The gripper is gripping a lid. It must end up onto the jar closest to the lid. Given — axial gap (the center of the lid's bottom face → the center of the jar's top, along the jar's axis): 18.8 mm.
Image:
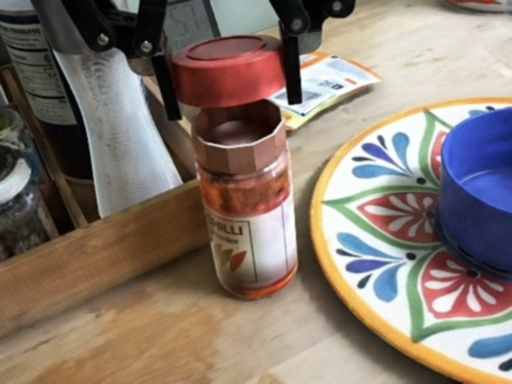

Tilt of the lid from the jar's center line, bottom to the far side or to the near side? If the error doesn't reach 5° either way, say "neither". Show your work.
If it were straight, the lid would be seen about 60° from end-on
It's seen about 72° from end-on
Its tail end leans 72 - 60 = 12° to the far side, so its bottom points to the near side
Final answer: near side

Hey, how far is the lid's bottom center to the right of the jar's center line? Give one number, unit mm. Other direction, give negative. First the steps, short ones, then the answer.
Bottom at (231, 87), jar at (237, 119)
Gap along the axis ≈ 18.8 mm
Pushed straight on, it lands at (236, 118)
Its miss has a component of 0.4 px left
Scale that way ≈ 1.92 px/mm
Offset = 0.4 / 1.92 = 0.2 mm
Final answer: -0.2

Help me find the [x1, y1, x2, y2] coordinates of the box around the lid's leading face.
[176, 69, 287, 108]

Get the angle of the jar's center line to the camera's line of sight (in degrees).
57

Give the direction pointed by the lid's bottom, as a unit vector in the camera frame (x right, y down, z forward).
[0.13, 0.87, 0.47]
